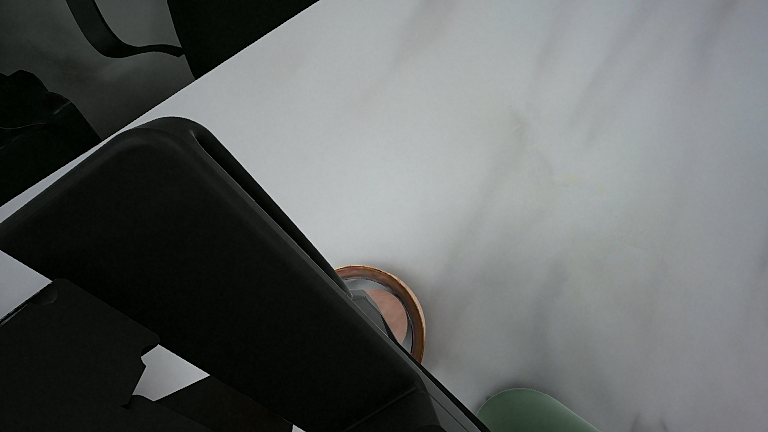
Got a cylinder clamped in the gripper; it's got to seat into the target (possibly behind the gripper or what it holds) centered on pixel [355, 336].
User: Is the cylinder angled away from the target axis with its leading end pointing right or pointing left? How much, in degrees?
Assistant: 7 deg right

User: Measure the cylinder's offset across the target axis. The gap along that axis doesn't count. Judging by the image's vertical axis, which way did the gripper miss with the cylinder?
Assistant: Up

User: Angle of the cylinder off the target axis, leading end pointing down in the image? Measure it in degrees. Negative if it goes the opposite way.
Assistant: -1

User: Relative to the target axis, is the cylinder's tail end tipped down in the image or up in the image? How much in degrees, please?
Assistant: 1 deg down
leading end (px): [375, 322]
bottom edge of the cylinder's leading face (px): [375, 356]
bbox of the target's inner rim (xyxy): [301, 279, 412, 397]
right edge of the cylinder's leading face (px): [407, 323]
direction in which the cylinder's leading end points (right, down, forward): [0.22, 0.18, 0.96]

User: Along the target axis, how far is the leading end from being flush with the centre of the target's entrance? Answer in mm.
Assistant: Can't tell exactly when looking along the axis: about 0 to 24 mm. A side view would help.
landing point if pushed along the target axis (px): [376, 321]
